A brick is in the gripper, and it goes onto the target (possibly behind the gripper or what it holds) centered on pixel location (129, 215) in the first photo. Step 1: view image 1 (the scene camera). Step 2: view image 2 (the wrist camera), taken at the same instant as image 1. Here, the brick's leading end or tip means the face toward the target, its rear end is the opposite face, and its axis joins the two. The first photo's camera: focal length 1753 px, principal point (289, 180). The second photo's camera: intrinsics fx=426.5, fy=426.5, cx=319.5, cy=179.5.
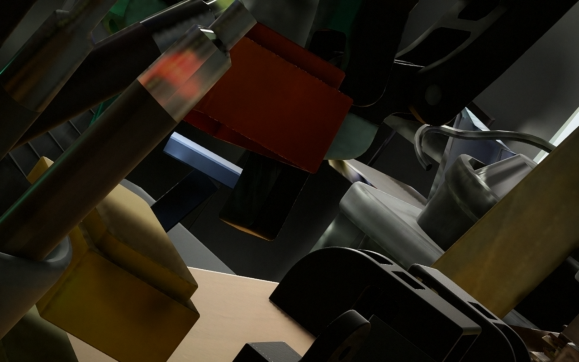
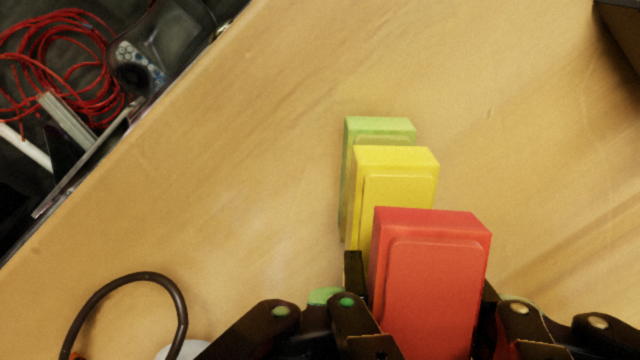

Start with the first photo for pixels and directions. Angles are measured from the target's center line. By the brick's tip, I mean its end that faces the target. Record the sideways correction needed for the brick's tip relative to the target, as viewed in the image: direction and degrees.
Left, 8.6°
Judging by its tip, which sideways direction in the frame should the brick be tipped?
Left
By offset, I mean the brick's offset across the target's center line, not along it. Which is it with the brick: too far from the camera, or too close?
Too close to the camera, 1.7 mm.
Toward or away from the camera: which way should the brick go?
Away from the camera
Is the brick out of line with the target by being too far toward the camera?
Yes
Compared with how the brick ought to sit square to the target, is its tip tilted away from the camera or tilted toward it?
Toward it
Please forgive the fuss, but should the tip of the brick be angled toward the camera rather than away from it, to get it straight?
No
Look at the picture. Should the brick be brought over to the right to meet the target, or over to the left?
left
